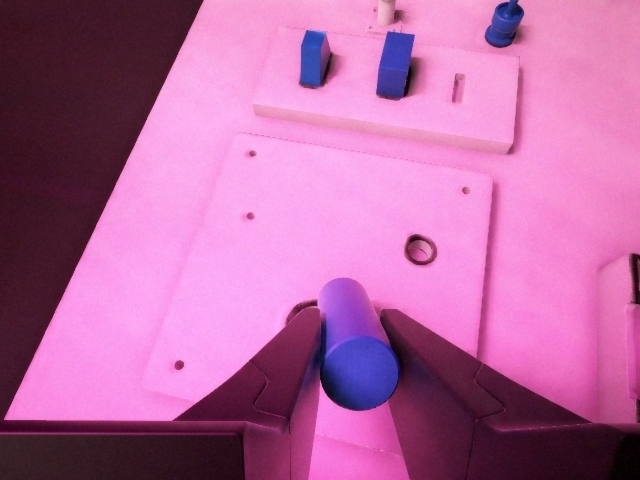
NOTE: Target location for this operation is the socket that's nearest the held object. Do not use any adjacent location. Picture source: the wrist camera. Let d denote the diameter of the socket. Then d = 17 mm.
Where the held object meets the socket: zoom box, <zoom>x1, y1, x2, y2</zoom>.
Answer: <zoom>110, 20, 470, 380</zoom>
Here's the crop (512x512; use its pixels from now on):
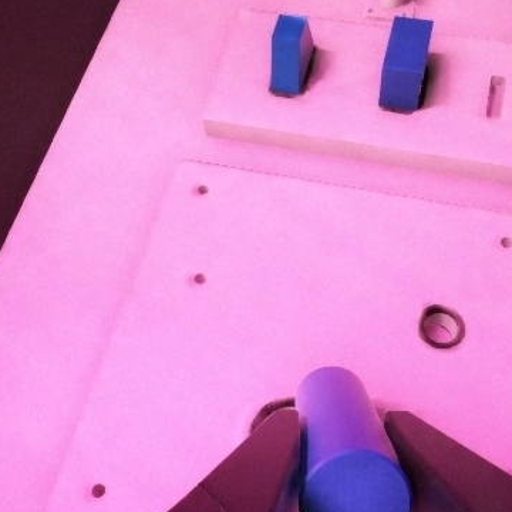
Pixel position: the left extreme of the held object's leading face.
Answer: (295, 402)
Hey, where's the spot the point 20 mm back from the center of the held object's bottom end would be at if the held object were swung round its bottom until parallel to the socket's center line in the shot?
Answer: (330, 374)
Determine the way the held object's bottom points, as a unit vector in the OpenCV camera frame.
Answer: [-0.02, -0.15, 0.99]
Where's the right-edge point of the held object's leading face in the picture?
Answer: (367, 399)
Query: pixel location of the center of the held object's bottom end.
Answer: (331, 401)
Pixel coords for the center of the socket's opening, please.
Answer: (291, 439)
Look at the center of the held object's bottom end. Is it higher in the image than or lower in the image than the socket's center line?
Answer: Higher
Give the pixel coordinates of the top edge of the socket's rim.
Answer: (291, 405)
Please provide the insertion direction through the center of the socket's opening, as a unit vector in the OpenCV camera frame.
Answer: [0.06, 0.38, 0.92]
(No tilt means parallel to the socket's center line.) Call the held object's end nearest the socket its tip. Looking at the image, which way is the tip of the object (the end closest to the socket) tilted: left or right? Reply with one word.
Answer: left
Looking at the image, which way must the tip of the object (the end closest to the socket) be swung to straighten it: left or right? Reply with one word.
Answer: right
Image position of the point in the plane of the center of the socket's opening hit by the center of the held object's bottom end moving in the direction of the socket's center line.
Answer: (331, 421)
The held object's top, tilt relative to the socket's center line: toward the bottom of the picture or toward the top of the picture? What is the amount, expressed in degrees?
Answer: 31° down
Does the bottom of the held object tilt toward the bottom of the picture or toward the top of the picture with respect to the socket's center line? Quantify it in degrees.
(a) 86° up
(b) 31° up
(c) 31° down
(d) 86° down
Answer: b
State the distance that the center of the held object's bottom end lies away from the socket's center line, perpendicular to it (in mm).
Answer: 11.2
